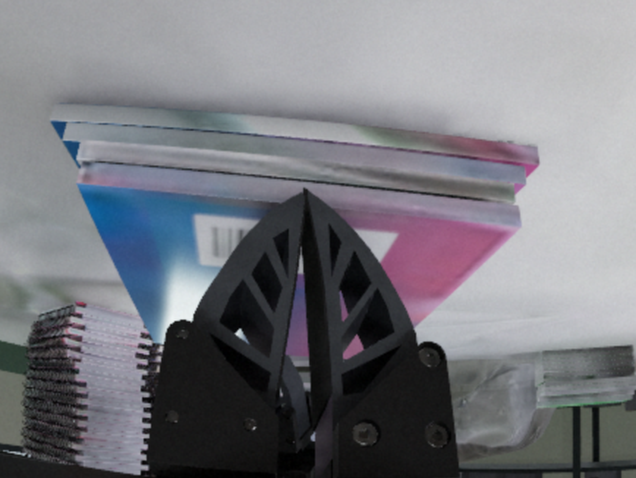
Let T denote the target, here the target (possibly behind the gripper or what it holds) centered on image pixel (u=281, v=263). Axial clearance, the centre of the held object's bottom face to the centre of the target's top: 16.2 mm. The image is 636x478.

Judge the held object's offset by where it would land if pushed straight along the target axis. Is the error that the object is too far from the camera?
No

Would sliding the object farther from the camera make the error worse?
No

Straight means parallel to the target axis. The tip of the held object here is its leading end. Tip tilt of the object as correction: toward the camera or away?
As correction, the tip should be tilted 5.9° toward the camera.

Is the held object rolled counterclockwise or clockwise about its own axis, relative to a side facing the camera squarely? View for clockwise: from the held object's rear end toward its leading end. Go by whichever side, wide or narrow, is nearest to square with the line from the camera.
Clockwise

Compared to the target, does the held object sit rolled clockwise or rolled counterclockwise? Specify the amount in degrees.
Clockwise, 0.7 degrees

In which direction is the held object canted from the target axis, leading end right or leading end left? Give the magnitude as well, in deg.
Left, 0.5 degrees

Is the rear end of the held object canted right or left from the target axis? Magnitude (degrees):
Right, 0.5 degrees
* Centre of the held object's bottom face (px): [280, 289]
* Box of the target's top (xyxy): [75, 158, 516, 313]
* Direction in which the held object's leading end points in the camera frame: [0.03, -0.89, 0.45]
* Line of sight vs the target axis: 73.4 degrees
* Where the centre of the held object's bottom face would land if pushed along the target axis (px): [283, 256]
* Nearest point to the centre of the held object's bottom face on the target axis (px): [278, 295]
